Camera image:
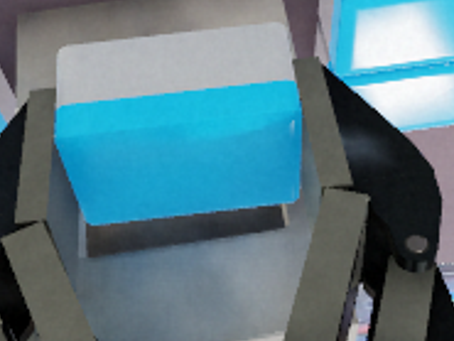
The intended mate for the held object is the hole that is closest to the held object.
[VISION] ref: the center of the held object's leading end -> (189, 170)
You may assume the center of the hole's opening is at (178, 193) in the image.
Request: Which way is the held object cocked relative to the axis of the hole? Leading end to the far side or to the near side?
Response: Near side
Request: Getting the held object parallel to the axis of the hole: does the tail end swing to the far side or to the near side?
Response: Near side
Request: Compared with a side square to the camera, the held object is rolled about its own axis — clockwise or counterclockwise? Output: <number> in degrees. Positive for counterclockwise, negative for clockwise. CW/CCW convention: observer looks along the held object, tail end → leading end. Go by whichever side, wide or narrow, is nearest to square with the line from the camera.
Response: -4
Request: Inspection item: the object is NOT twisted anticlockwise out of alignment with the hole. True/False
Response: True
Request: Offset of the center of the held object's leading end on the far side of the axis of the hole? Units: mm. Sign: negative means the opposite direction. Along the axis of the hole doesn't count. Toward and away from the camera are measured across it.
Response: 1.1
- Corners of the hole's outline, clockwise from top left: (73, 160), (271, 132), (290, 228), (77, 259)
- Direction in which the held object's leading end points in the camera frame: [0.07, 0.60, 0.80]
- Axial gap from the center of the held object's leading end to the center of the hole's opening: 8.4 mm
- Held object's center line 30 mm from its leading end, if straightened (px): (176, 101)
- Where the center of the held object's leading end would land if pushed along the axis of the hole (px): (192, 186)
